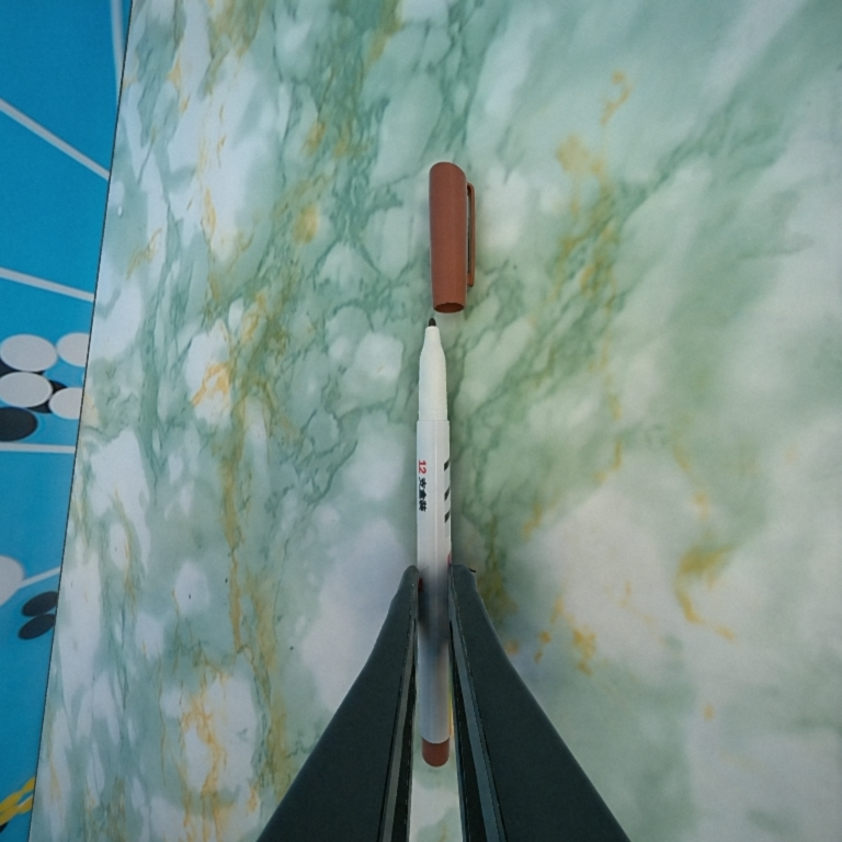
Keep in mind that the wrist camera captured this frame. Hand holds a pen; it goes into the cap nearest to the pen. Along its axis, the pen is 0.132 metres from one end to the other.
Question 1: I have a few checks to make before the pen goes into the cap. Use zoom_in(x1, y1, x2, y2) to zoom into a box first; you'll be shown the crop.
zoom_in(370, 260, 510, 400)
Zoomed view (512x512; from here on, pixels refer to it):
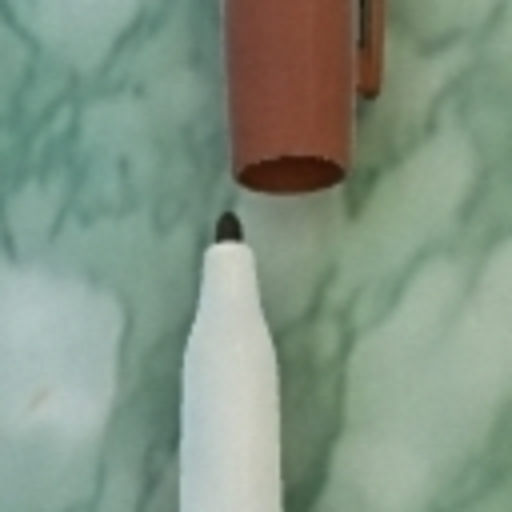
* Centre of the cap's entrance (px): (291, 175)
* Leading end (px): (228, 211)
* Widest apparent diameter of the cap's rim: 108 px
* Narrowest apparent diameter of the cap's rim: 37 px
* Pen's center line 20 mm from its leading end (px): (230, 440)
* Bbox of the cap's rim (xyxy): [237, 156, 345, 193]
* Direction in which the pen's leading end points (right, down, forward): [-0.01, -1.00, 0.04]
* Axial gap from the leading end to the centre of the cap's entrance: 3 mm
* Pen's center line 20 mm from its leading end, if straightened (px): (231, 442)
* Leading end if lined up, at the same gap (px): (291, 211)
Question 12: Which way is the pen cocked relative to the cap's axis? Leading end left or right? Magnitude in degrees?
0°
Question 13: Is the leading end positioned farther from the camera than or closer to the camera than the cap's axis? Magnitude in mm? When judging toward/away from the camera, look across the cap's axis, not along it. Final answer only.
Closer, 1 mm
